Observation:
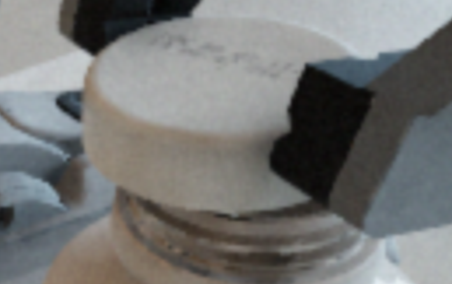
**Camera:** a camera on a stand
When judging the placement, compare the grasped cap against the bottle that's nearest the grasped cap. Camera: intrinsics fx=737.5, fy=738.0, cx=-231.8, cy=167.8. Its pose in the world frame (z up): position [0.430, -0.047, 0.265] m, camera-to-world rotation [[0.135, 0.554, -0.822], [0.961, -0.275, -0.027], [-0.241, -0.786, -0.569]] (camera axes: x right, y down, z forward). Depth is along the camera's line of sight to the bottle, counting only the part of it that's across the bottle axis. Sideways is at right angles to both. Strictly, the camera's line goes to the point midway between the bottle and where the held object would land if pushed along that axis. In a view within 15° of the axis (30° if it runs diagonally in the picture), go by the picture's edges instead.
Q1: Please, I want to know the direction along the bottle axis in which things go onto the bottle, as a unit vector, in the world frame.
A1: [0.00, 0.00, -1.00]

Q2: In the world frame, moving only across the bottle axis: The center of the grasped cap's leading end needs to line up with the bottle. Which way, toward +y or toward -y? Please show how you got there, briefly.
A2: Move to the right ≈ 5.5 mm, along [0.61, 0.79, 0.00]
Move further from the camera ≈ 0.6 mm, along [-0.79, 0.61, 0.00]
y: 5.5 × 0.79 + 0.6 × 0.61 = 4.7 mm
Final answer: +y

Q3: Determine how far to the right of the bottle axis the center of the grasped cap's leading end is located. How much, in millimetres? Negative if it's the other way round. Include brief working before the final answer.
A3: Leading end at (211, 137), bottle at (249, 154)
Gap along the axis ≈ 3.2 mm
Pushed straight on, it lands at (209, 153)
Its miss has a component of 39.8 px to the left
Scale that way ≈ 7.18 px/mm
Offset = 39.8 / 7.18 = 5.5 mm
Final answer: -5.5

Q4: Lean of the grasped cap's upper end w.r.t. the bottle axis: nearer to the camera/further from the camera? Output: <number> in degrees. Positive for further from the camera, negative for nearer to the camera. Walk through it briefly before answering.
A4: If it were straight, the grasped cap would be seen about 54° from end-on
It's seen about 55° from end-on
Its upper end leans 55 - 54 = 1° further from the camera, so its leading end points nearer to the camera
Final answer: 1

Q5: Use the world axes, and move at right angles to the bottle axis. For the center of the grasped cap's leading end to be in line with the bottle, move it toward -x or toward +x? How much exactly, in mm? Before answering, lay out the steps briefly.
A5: Move to the right ≈ 5.5 mm, along [0.61, 0.79, 0.00]
Move further from the camera ≈ 0.6 mm, along [-0.79, 0.61, 0.00]
x: 5.5 × 0.61 + 0.6 × -0.79 = 2.9 mm
Final answer: 2.9 mm +x

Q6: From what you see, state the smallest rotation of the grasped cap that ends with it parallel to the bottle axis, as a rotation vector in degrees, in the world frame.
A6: [0, 1, 0]
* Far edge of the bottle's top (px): (255, 98)
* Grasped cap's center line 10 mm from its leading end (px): (216, 84)
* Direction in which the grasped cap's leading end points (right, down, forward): [0.25, 0.79, 0.56]
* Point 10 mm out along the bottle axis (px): (257, 102)
